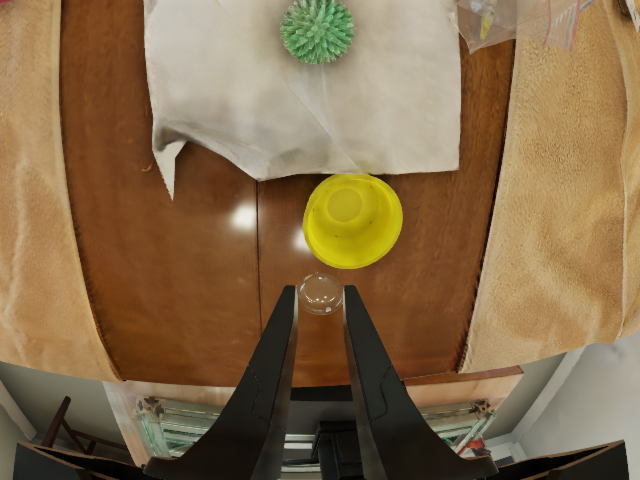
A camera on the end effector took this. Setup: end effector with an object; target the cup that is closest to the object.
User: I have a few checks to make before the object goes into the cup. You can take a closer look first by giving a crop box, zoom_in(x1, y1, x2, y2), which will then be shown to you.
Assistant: zoom_in(150, 140, 430, 420)
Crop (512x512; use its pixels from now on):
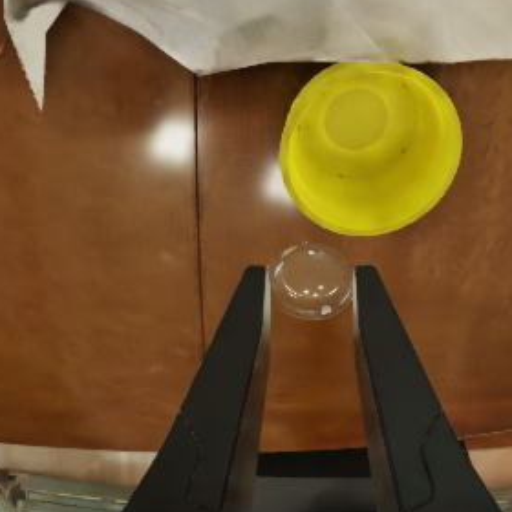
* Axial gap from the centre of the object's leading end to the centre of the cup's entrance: 66.4 mm
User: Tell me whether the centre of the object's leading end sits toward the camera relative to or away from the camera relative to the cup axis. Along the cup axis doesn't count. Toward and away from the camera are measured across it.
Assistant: Toward
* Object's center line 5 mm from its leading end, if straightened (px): [313, 287]
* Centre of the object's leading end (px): [310, 274]
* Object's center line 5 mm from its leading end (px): [312, 288]
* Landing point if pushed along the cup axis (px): [287, 153]
